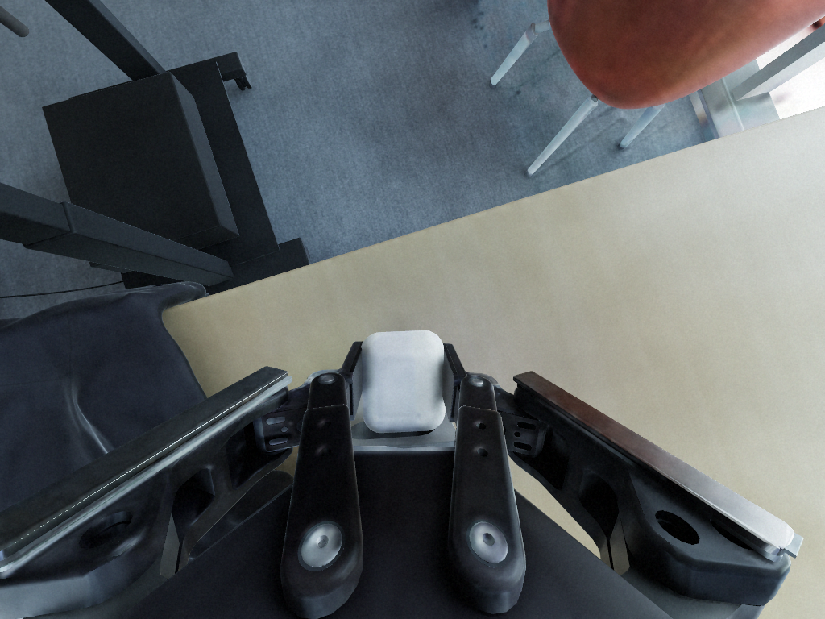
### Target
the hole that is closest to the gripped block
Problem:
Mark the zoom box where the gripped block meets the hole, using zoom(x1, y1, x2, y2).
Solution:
zoom(320, 270, 560, 510)
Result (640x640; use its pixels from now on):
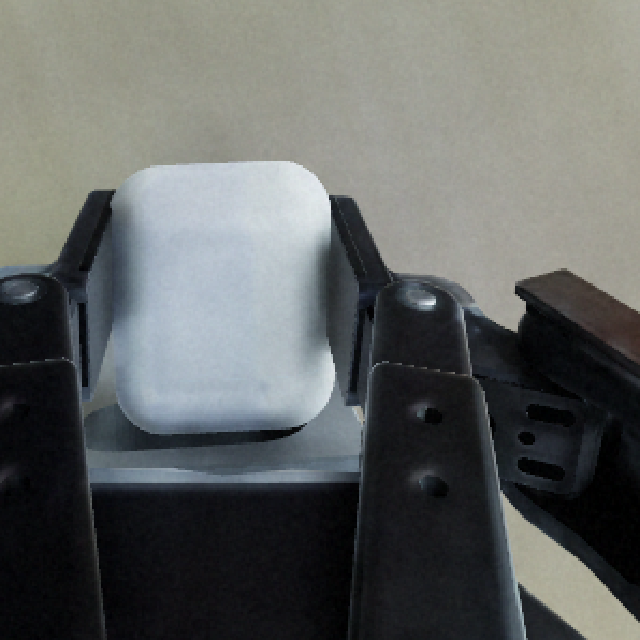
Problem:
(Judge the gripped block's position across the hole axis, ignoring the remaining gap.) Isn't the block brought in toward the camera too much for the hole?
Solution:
Yes
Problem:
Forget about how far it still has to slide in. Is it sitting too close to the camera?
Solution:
Yes
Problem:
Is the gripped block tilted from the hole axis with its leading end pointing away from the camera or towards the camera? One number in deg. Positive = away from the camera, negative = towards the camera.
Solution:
9
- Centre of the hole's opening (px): (193,419)
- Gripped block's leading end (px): (225,421)
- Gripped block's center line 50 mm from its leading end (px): (216,170)
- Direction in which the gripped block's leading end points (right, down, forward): [0.03, 1.00, 0.09]
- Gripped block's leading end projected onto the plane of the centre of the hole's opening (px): (226,427)
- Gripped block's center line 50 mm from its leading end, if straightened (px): (213,166)
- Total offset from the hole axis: 8.6 mm
